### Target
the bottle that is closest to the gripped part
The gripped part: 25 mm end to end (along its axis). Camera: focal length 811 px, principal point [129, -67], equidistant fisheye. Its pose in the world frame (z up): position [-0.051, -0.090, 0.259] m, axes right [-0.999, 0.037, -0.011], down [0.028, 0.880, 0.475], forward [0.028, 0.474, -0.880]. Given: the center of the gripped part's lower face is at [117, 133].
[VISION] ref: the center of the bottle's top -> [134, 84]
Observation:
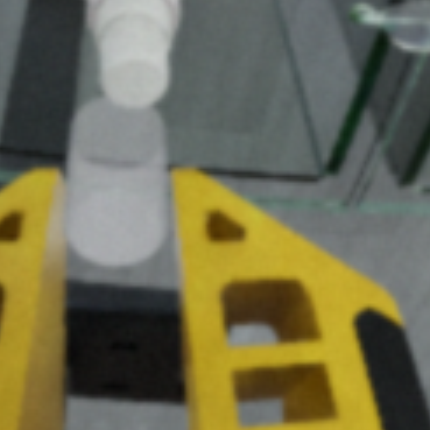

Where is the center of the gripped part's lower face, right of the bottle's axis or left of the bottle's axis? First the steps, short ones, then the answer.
Leading end at [117, 133], bottle at [134, 84]
Gap along the axis ≈ 11.9 mm
Pushed straight on, it lands at [119, 90]
Its miss has a component of 14.6 px left
Scale that way ≈ 5.46 px/mm
Offset = 14.6 / 5.46 = 2.7 mm
=> Left

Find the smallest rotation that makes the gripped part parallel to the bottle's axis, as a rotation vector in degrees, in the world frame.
[-6, 1, 0]

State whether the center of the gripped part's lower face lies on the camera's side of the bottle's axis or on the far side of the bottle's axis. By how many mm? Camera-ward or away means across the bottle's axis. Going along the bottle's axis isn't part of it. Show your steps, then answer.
Leading end at [117, 133], bottle at [134, 84]
Gap along the axis ≈ 11.9 mm
Pushed straight on, it lands at [119, 90]
Its miss has a component of 6.5 px away from the camera
Scale that way ≈ 4.21 px/mm
Offset = 6.5 / 4.21 = 1.5 mm
=> Far side, 1.5 mm

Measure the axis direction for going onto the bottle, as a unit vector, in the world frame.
[0.00, 0.00, -1.00]

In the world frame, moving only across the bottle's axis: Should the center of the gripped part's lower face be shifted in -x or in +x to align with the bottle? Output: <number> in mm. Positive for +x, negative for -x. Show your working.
Move right ≈ 2.7 mm, along [-1.00, 0.06, 0.00]
Move away from the camera ≈ -1.6 mm, along [0.06, 1.00, 0.00]
x: 2.7 × -1.0 + -1.6 × 0.06 = -2.8 mm
=> -2.8

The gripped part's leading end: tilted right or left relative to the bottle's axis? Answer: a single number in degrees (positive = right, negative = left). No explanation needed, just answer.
0

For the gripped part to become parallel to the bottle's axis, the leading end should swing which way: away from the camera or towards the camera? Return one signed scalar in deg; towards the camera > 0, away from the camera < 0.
6

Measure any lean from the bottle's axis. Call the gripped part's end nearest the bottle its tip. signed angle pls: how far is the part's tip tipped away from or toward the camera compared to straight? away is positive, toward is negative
+6°

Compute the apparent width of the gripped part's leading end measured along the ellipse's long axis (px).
95 px

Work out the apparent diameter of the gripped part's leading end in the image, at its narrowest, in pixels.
75 px

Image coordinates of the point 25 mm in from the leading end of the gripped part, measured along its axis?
[115, 233]

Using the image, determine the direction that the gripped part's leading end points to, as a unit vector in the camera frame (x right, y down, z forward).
[0.01, -0.38, 0.92]

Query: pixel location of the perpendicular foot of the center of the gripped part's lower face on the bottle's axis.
[133, 127]

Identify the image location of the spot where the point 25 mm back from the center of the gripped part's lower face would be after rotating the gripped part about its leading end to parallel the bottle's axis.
[114, 245]

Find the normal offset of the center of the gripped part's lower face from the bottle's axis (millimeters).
3.1 mm
